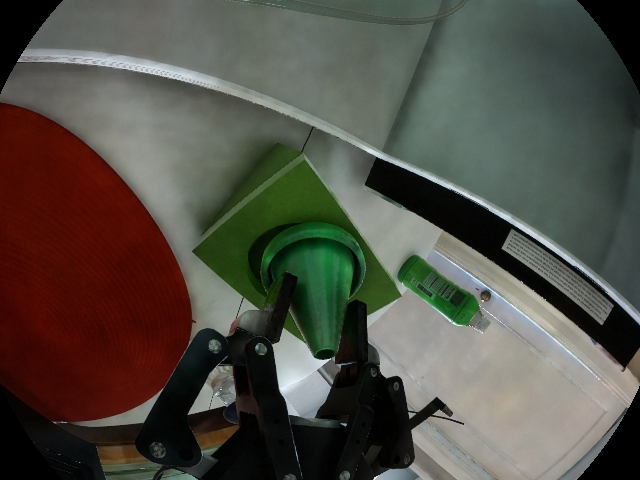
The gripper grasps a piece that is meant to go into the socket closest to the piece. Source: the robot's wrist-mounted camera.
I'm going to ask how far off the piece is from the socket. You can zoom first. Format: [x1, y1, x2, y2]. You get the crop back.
[240, 160, 500, 420]
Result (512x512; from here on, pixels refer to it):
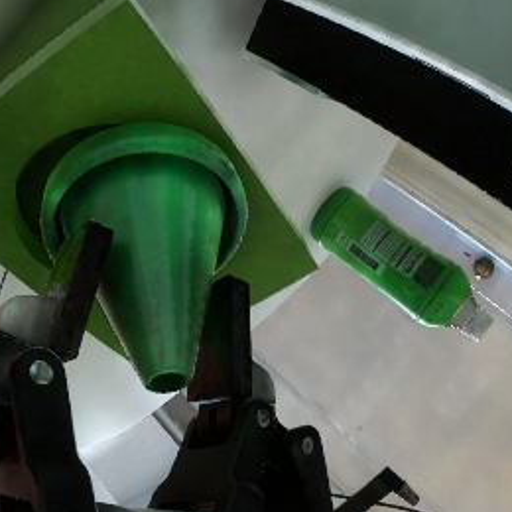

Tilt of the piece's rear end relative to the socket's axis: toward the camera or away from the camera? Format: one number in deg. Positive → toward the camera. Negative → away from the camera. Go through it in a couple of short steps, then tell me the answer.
If it were straight, the piece would be seen about 37° from end-on
It's seen about 38° from end-on
Its rear end leans 38 - 37 = 1° away from the camera, so its leading end points toward the camera
=> -1

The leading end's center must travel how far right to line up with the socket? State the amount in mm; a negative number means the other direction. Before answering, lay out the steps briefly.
Leading end at (143, 211), socket at (111, 215)
Gap along the axis ≈ 0.6 mm
Pushed straight in, it lands at (143, 210)
Its miss has a component of 31.9 px right
Scale that way ≈ 2.86 px/mm
Offset = 31.9 / 2.86 = 11.2 mm
=> -11.2

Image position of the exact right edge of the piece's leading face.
(240, 202)

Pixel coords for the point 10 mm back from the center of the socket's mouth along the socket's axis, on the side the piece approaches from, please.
(112, 233)

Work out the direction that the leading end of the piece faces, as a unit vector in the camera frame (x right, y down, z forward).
[-0.11, -0.51, 0.85]

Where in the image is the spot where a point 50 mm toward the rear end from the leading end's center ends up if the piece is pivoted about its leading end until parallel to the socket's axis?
(158, 322)
